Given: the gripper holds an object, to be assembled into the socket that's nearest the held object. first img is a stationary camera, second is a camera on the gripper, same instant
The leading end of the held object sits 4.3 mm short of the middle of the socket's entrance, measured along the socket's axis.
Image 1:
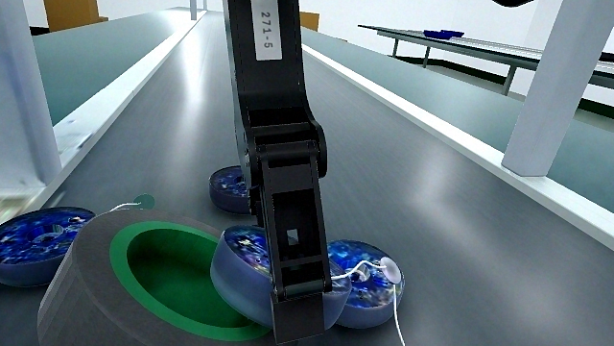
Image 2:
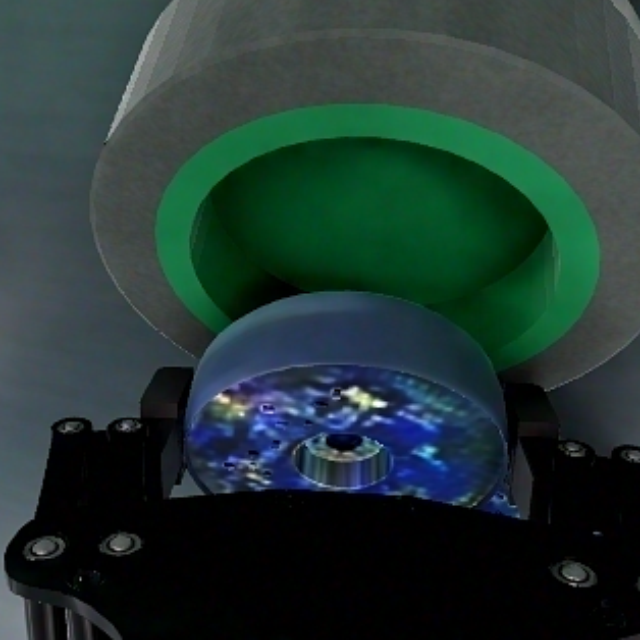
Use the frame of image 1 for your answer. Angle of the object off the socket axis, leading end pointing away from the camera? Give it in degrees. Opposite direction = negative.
-2
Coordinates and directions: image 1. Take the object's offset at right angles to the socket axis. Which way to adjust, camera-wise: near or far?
Near.
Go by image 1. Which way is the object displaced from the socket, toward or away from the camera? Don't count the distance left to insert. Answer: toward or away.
away
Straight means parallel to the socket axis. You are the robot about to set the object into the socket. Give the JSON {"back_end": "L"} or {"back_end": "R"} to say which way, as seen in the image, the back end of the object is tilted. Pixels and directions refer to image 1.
{"back_end": "L"}
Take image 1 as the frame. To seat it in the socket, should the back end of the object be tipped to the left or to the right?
right
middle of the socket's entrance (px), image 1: (203, 271)
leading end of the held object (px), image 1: (272, 294)
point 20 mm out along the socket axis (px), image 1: (224, 235)
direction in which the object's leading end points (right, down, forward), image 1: [-0.39, 0.92, 0.08]
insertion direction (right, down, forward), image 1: [-0.52, 0.85, 0.12]
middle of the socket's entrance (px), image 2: (367, 274)
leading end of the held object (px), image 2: (344, 385)
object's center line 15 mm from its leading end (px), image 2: (343, 443)
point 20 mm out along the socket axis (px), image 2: (356, 365)
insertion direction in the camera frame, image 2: [0.16, -0.81, 0.57]
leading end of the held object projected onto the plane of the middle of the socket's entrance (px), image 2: (346, 368)
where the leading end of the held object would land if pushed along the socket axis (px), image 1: (267, 301)
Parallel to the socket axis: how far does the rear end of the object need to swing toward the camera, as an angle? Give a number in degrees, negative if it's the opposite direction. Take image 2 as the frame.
-7
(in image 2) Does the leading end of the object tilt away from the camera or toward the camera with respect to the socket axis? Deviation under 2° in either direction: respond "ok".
away
